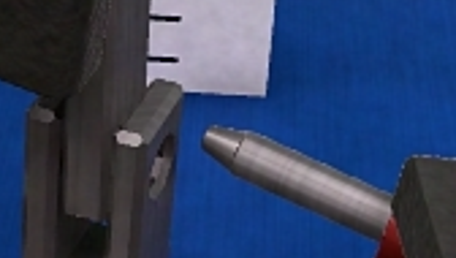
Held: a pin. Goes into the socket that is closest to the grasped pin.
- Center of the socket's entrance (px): [161, 165]
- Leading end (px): [205, 136]
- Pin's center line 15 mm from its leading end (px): [334, 195]
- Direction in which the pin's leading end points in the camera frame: [-0.90, -0.40, 0.16]
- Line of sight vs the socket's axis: 76 degrees
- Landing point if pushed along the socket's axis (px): [175, 128]
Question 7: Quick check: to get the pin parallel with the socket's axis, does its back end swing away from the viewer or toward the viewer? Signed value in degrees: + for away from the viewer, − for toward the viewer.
+1
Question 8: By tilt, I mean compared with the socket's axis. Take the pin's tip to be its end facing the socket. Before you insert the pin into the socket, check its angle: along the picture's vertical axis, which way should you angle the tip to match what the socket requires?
Down
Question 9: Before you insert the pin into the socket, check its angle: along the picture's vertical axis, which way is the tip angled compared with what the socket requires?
Up
